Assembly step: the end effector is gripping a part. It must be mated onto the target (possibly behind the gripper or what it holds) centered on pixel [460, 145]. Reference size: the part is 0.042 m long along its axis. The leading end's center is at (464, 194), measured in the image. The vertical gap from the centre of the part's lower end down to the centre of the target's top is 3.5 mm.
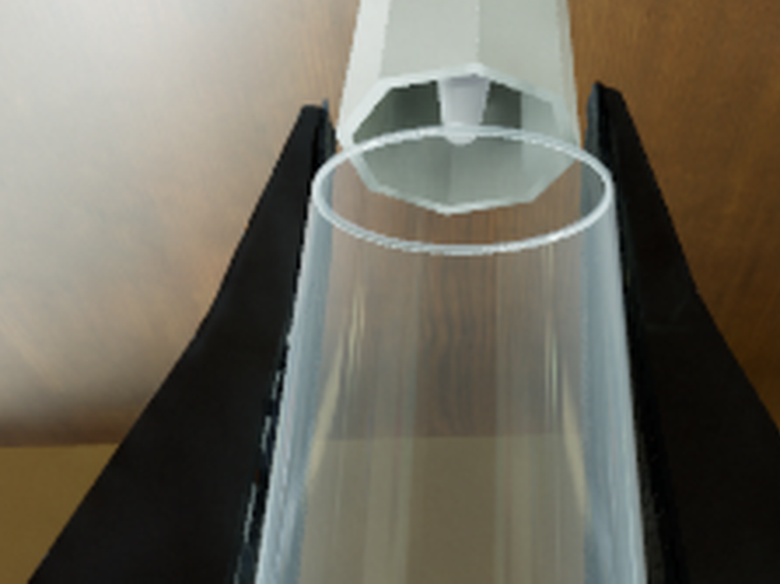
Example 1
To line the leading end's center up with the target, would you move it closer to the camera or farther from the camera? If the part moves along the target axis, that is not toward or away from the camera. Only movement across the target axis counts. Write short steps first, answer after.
Leading end at (464, 194), target at (460, 145)
Gap along the axis ≈ 3.5 mm
Pushed straight on, it lands at (466, 166)
Its miss has a component of 20.8 px farther from the camera
Scale that way ≈ 5.73 px/mm
Offset = 20.8 / 5.73 = 3.6 mm
Answer: Closer
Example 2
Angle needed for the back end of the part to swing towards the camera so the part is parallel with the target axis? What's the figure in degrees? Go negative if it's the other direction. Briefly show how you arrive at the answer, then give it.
Leading end at (464, 194)
20 mm back along its center line: (458, 416)
If it were straight, that would be at (456, 403)
The difference has a component of 17.5 px farther from the camera
At about 4.84 px/mm, that's 17.5 / 4.84 = 3.6 mm
Its back end leans asin(3.6 / 20) = 10° that way, so its leading end points closer to the camera
Answer: 10
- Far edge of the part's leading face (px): (462, 248)
